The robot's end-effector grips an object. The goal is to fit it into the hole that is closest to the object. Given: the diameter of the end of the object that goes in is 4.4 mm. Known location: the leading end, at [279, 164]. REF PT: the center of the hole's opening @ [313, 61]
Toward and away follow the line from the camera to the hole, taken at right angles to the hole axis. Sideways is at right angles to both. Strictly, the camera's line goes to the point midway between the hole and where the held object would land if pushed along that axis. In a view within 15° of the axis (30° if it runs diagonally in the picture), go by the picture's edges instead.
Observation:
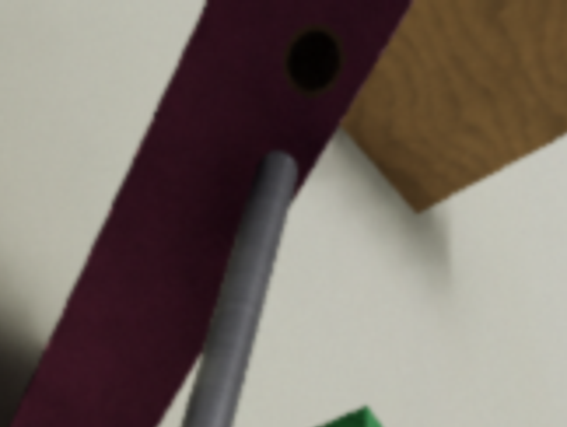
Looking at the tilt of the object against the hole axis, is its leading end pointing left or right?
Left
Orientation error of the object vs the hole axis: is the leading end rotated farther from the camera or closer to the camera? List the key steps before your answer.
If it were straight, the object would be seen about 21° from end-on
It's seen about 28° from end-on
Its tail end leans 28 - 21 = 7° farther from the camera, so its leading end points closer to the camera
Final answer: Closer
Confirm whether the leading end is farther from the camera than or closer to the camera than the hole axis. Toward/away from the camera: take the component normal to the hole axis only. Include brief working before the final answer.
Leading end at [279, 164], hole at [313, 61]
Gap along the axis ≈ 1.5 mm
Pushed straight in, it lands at [282, 158]
Its miss has a component of 97.5 px farther from the camera
Scale that way ≈ 10.89 px/mm
Offset = 97.5 / 10.89 = 9.0 mm
Final answer: Farther
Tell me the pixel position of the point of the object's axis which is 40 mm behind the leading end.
[211, 407]
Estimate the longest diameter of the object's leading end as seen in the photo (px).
41 px
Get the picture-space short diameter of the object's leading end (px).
39 px
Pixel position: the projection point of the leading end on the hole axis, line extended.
[310, 65]
